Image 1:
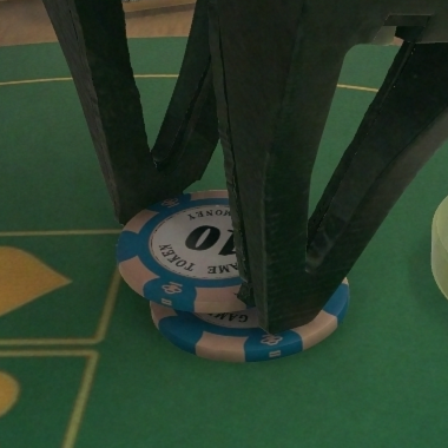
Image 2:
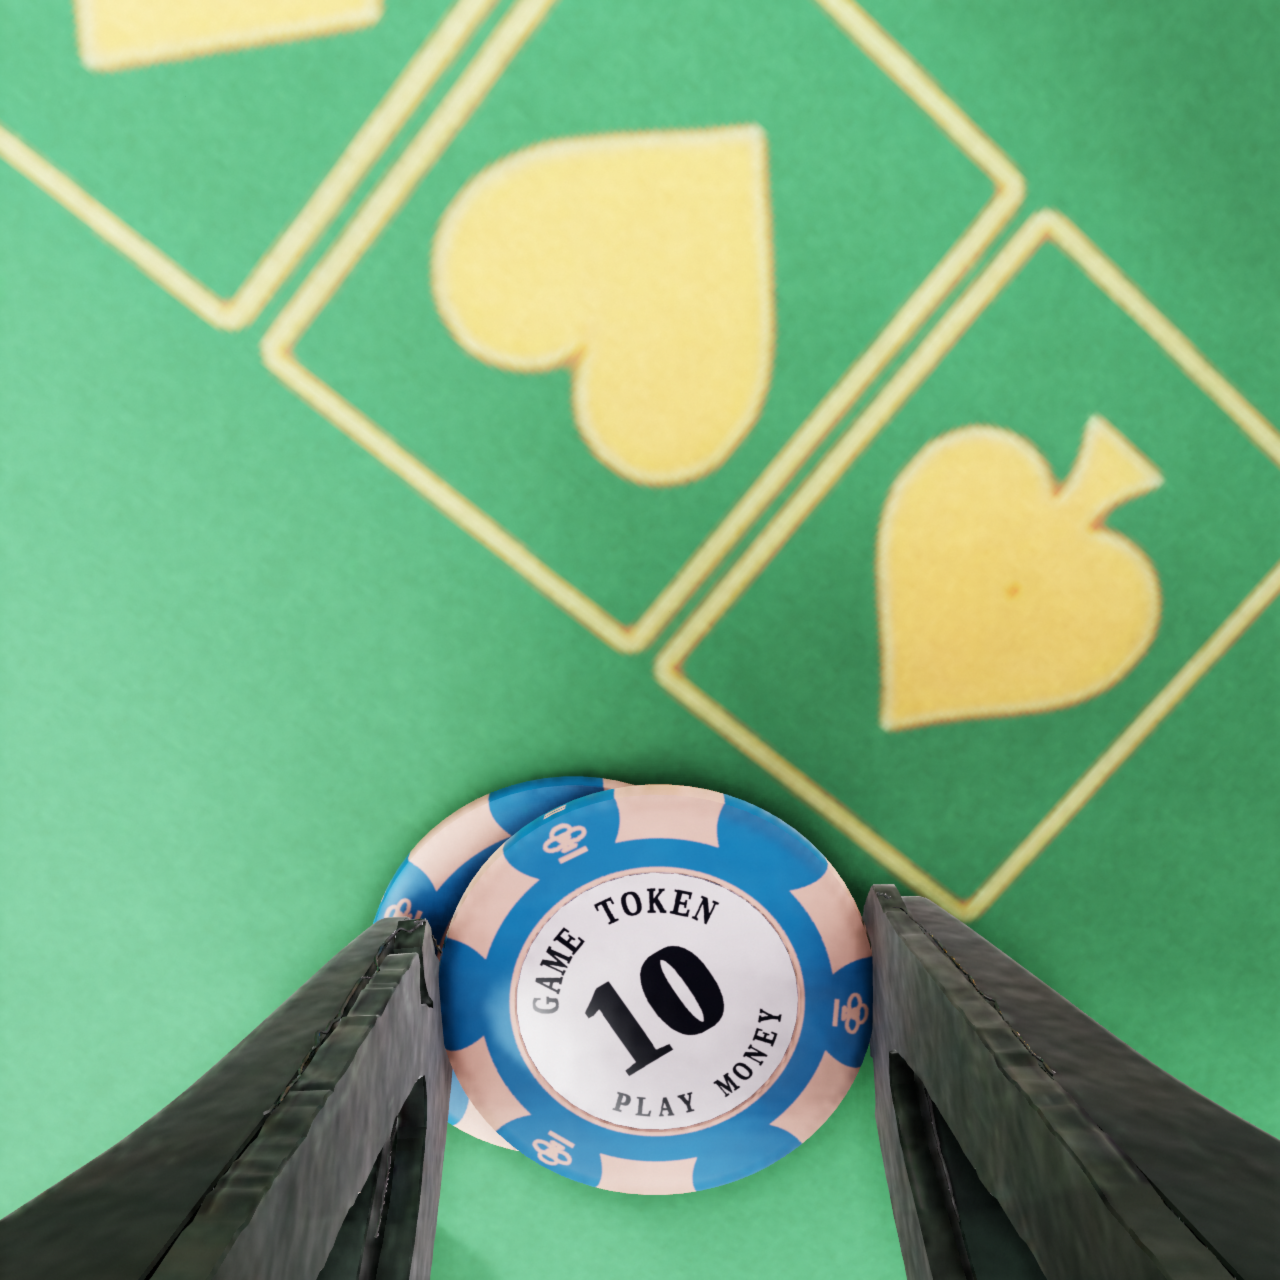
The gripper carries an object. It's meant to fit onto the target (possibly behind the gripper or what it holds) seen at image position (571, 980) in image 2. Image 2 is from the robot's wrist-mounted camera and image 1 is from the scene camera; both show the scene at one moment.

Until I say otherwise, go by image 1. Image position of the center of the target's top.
[248, 287]
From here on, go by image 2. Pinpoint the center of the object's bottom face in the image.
[656, 985]
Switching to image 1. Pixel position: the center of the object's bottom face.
[215, 253]
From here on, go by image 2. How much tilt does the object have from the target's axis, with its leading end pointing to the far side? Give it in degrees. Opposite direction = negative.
0
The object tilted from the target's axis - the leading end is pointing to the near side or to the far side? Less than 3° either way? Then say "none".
none
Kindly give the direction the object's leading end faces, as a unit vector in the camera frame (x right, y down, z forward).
[-0.01, -0.19, 0.98]
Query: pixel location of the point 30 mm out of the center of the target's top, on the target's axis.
[575, 1210]
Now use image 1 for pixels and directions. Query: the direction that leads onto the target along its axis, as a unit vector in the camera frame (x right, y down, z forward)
[0.08, 0.89, 0.45]
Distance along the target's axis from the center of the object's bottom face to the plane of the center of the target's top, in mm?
5 mm
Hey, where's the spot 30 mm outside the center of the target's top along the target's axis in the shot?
[239, 153]
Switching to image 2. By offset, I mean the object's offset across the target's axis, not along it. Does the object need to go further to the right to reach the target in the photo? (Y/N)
N
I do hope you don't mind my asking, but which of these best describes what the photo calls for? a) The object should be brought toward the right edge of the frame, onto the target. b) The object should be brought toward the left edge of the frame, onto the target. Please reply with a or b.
b
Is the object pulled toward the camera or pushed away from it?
pulled
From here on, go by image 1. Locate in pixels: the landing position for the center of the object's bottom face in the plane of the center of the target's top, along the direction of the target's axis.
[217, 275]
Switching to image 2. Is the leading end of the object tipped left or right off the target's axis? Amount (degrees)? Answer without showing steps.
Right, 4°
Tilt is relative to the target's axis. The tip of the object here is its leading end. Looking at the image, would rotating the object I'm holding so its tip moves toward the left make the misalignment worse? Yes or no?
No
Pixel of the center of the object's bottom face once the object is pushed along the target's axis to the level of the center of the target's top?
[651, 957]
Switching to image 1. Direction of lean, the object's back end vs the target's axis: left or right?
Right
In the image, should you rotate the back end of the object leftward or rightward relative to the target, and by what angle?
Leftward, 2°
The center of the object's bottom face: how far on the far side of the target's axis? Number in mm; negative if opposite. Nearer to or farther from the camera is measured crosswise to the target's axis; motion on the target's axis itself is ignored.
5
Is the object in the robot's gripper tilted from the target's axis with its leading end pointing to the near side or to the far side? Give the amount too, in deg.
Far side, 3°
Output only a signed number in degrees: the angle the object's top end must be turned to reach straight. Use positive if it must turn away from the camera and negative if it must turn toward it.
3
